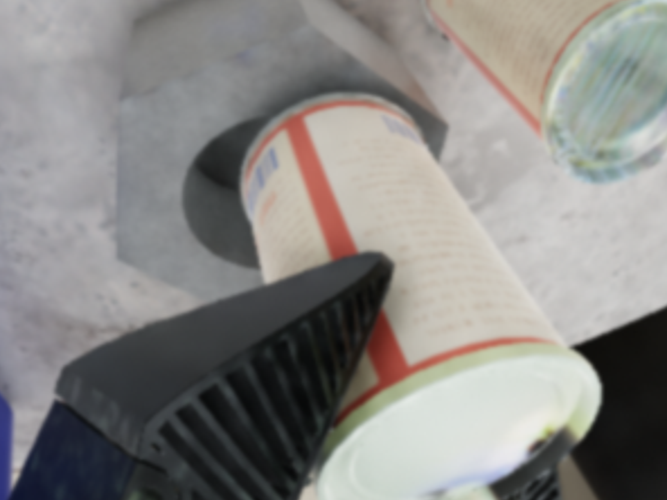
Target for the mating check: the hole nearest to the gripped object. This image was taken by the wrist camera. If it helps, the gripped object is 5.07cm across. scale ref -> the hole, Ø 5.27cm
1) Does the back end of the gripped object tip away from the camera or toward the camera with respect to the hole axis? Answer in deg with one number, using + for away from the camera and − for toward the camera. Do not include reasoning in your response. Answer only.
-1

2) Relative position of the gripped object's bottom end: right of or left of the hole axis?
Right

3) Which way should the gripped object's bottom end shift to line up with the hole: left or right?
Left

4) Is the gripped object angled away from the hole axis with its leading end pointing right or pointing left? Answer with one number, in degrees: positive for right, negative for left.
-1

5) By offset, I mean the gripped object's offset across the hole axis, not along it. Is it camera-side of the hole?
Yes.
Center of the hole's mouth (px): (279, 198)
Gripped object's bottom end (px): (336, 177)
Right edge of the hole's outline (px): (371, 170)
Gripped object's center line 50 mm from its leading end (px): (394, 309)
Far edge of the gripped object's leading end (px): (355, 246)
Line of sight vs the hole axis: 38°
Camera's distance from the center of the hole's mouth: 18.1 cm
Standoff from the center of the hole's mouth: 4.3 mm
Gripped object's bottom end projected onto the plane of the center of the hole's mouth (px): (332, 168)
